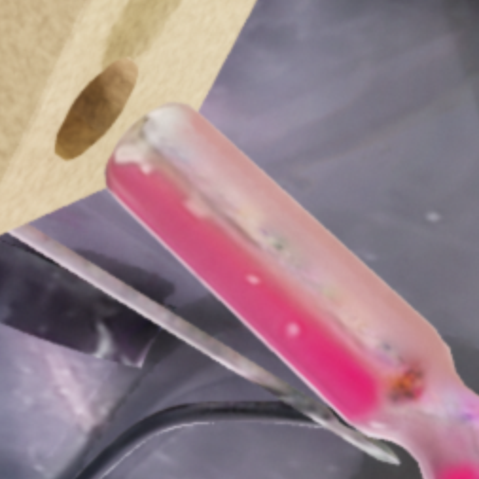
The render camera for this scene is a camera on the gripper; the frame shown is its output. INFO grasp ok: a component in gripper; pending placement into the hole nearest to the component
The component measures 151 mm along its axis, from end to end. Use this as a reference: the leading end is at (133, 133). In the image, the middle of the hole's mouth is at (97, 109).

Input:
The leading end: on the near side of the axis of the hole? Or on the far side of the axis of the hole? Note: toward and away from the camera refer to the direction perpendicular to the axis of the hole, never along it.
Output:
near side
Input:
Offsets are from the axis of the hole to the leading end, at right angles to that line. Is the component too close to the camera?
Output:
Yes.
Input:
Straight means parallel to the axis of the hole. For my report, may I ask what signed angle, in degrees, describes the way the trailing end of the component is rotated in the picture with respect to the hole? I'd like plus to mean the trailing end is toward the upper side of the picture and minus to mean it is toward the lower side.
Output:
-6°
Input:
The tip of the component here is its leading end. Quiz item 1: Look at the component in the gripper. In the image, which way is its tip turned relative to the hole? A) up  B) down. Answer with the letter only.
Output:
A
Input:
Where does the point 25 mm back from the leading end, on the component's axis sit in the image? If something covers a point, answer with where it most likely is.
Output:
(263, 255)
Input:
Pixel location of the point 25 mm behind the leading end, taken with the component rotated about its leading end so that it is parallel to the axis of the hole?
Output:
(276, 240)
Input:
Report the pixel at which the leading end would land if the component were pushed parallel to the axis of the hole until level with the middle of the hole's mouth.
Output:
(88, 99)
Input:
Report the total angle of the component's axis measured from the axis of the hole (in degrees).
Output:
6
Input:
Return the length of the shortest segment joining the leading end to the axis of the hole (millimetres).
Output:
5.0
